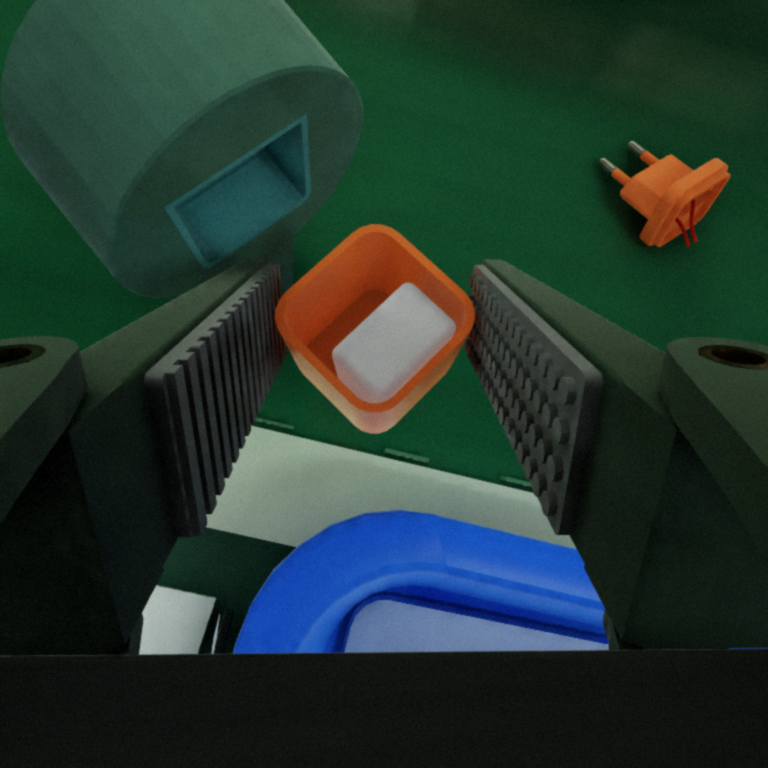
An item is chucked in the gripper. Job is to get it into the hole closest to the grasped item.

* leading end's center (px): [326, 292]
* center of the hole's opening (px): [250, 201]
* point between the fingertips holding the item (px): [375, 311]
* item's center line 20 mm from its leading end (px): [386, 349]
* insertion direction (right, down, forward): [-0.63, -0.77, 0.04]
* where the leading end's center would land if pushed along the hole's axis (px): [246, 195]

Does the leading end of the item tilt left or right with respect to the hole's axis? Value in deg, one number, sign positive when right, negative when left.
-7

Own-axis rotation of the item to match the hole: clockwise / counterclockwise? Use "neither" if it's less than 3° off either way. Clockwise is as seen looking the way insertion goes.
neither

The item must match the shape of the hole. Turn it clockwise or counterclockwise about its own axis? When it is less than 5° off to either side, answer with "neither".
neither

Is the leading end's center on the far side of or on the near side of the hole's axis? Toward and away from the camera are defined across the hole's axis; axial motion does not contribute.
near side

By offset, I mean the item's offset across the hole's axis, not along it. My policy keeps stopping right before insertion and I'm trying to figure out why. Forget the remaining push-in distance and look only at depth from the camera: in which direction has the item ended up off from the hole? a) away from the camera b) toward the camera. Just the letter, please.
b

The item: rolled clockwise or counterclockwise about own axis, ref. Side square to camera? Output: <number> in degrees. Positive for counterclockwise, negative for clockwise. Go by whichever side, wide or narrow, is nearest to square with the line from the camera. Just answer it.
-14

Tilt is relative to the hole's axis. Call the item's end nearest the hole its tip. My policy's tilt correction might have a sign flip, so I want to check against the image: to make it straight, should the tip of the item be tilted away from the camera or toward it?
The tip should be tilted toward the camera.
